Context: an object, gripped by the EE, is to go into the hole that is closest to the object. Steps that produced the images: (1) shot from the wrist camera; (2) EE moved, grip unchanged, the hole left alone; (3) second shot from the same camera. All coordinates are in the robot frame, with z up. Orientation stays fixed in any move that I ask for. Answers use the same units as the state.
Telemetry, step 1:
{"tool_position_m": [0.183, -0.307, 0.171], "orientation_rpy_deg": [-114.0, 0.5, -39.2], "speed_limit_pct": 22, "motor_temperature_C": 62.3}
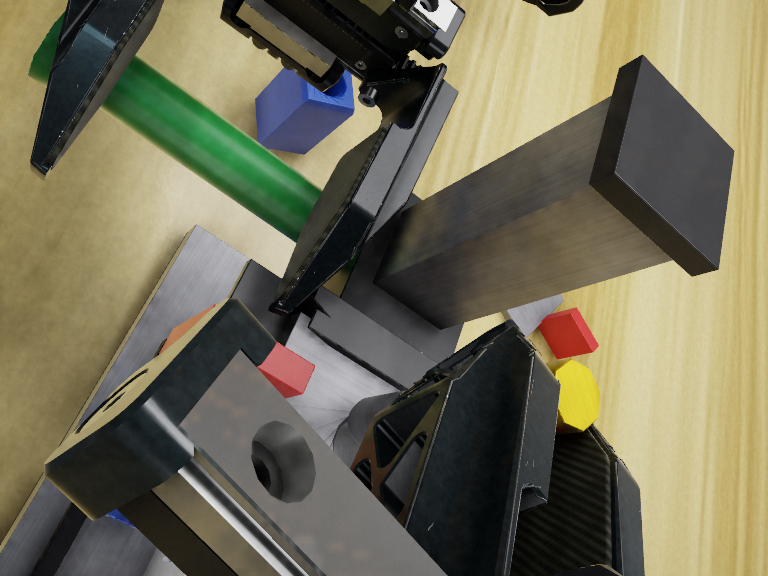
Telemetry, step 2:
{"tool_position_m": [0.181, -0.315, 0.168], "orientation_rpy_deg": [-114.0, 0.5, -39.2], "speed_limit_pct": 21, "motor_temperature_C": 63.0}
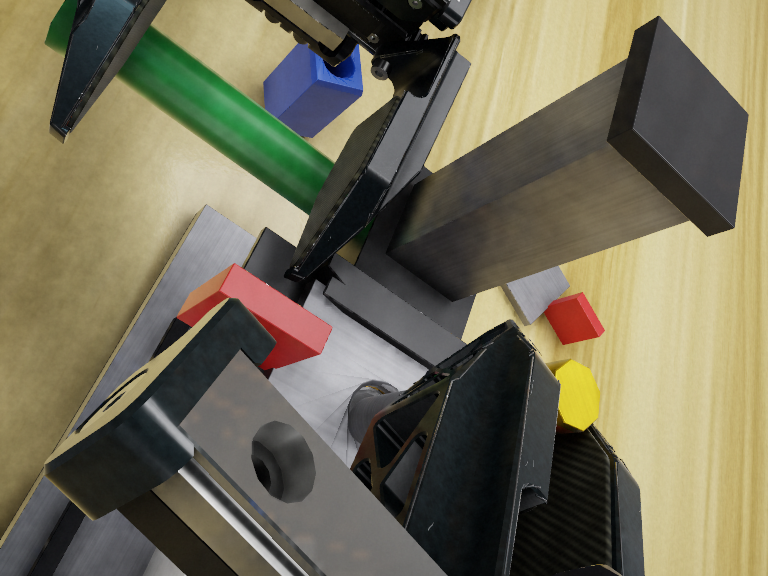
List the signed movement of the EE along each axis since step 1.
[-0.002, -0.008, -0.003]
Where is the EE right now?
[0.181, -0.315, 0.168]
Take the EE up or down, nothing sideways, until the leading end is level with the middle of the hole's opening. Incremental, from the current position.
[0.000, 0.000, -0.001]
